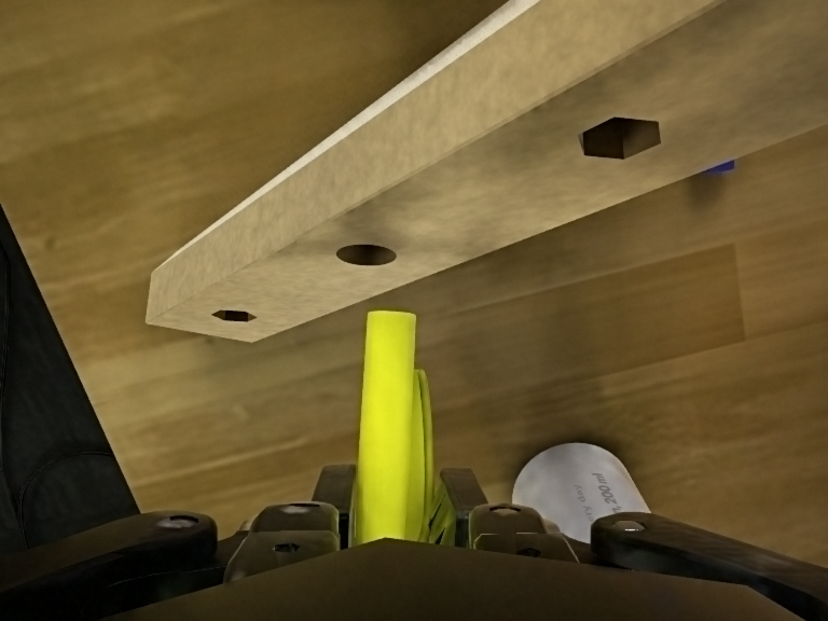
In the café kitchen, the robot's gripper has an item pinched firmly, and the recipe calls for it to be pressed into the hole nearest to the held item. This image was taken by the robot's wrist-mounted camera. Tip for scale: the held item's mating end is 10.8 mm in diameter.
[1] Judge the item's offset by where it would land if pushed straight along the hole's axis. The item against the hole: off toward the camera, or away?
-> toward the camera

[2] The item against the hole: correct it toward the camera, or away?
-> away

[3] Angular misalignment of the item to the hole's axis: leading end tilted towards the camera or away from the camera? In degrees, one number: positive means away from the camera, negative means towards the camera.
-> -10

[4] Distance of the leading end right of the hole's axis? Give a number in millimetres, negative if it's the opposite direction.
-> +6

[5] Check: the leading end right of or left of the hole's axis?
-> Right

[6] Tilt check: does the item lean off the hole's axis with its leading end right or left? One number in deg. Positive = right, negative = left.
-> +1
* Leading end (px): (391, 313)
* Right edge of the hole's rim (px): (396, 256)
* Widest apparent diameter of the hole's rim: 60 px
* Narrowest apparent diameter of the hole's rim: 21 px
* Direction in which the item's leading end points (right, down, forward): [0.04, -0.99, 0.11]
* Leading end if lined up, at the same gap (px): (363, 317)
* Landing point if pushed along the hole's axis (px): (393, 249)
